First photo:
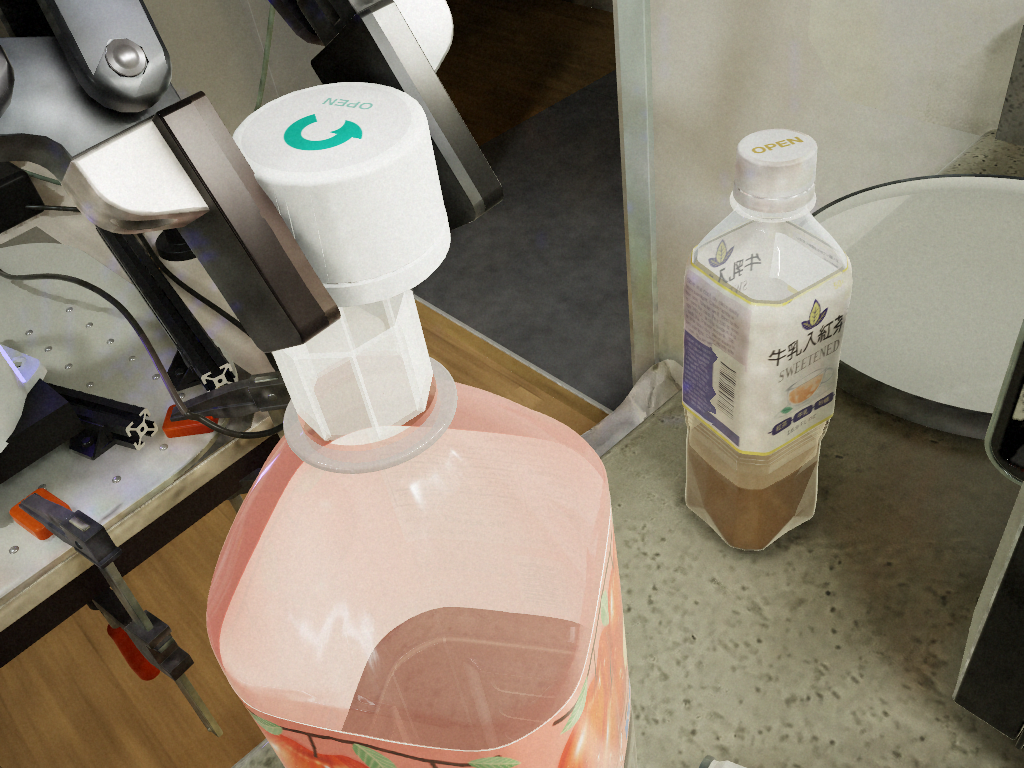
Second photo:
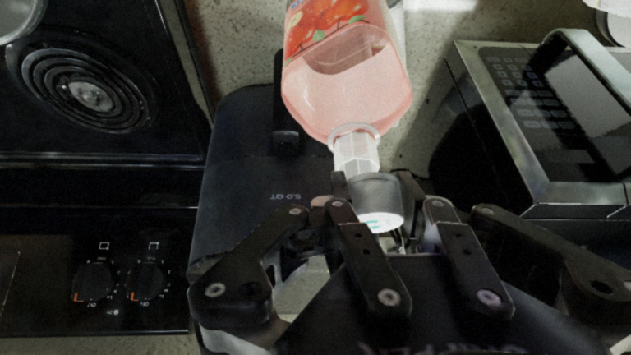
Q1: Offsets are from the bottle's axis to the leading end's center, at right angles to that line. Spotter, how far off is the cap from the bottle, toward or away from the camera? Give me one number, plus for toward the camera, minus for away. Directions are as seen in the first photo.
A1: -2.7 mm
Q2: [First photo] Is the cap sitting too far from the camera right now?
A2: Yes
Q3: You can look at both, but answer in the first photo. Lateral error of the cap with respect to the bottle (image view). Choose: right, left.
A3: Right
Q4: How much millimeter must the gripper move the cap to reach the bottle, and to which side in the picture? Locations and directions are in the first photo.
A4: 6.3 mm to the left
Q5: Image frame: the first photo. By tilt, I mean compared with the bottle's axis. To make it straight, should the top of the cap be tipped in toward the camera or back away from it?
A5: It should be tipped 3.8 degrees back away from the camera.
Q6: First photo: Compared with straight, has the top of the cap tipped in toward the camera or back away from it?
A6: It has tipped 3.8 degrees in toward the camera.
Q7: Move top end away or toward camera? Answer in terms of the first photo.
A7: away
